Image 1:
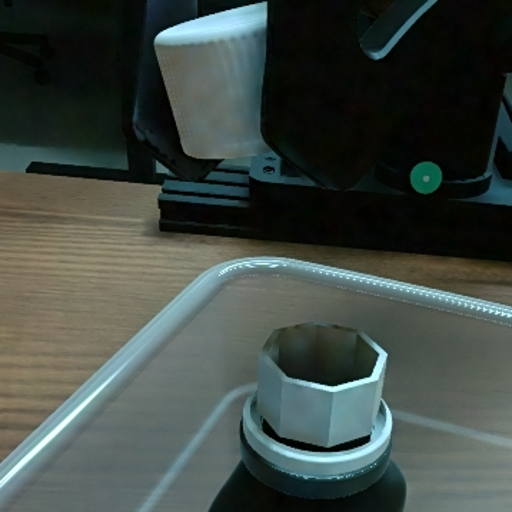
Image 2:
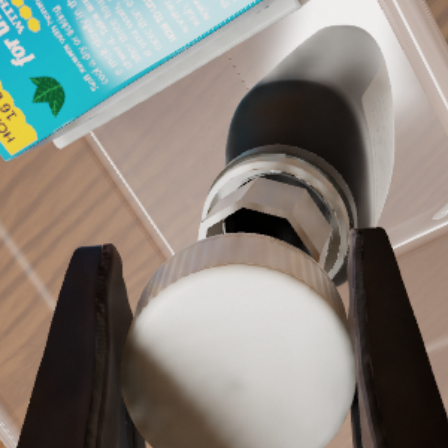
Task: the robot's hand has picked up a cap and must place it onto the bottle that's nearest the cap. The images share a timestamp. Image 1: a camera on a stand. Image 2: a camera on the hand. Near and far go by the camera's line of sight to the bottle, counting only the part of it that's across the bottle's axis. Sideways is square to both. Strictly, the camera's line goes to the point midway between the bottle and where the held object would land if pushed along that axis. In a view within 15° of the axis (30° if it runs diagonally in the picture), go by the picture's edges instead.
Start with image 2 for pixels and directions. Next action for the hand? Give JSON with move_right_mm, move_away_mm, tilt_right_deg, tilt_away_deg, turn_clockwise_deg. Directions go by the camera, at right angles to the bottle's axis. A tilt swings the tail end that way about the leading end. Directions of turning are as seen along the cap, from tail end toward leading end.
{"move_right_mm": -3.9, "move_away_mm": 9.9, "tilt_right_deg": -8, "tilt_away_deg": 15, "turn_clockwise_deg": 0}
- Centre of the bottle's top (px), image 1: (324, 354)
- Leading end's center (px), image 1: (276, 128)
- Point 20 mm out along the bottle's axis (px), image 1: (333, 254)
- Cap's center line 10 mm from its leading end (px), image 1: (260, 58)
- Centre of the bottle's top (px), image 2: (255, 262)
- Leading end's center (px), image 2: (241, 336)
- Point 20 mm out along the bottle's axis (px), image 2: (225, 311)
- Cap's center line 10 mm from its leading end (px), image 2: (240, 362)
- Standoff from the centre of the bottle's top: 39.3 mm
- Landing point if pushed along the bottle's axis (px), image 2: (299, 230)
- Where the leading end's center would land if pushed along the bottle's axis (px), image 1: (268, 345)
